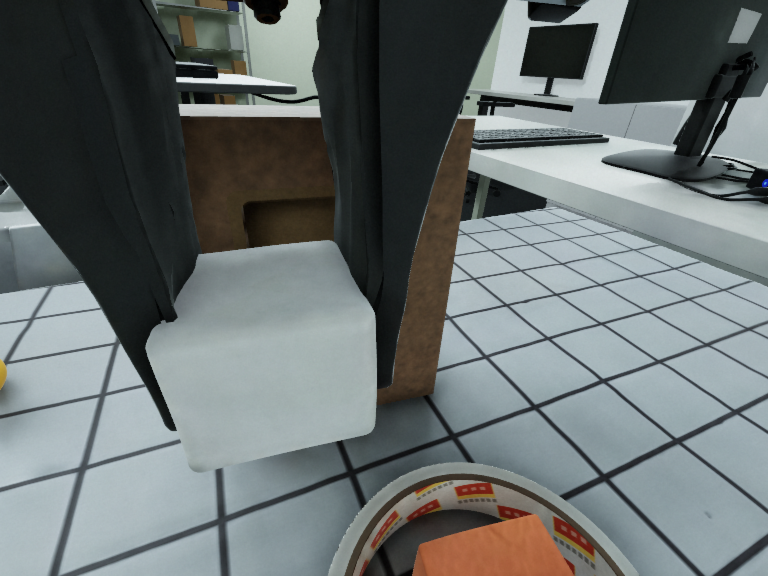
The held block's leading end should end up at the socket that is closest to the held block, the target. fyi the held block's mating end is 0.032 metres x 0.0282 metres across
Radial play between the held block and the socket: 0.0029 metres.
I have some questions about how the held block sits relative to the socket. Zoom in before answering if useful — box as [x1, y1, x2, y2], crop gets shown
[40, 50, 420, 430]
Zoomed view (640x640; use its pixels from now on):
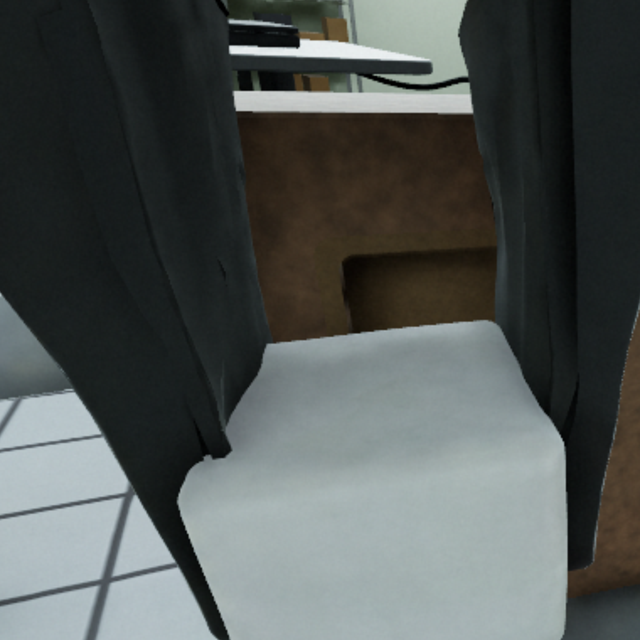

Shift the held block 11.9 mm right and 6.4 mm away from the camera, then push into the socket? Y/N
No. Tilt the held block's tail end 3° away from the camera, pivoting on its leading end. Then make that move, and guide it straight in.

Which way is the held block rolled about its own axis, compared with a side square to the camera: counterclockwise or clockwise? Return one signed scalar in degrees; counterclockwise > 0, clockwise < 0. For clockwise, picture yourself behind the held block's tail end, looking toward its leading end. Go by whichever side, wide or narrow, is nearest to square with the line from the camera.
+3
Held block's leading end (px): (390, 421)
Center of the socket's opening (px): (450, 332)
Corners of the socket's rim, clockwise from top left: (335, 253), (544, 243), (542, 395), (362, 416)
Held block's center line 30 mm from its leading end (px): (404, 569)
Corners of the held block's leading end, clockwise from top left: (241, 339), (497, 314), (507, 485), (289, 522)
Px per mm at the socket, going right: 5.1
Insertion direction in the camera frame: [-0.29, -0.50, 0.81]
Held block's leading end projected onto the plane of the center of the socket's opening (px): (382, 312)
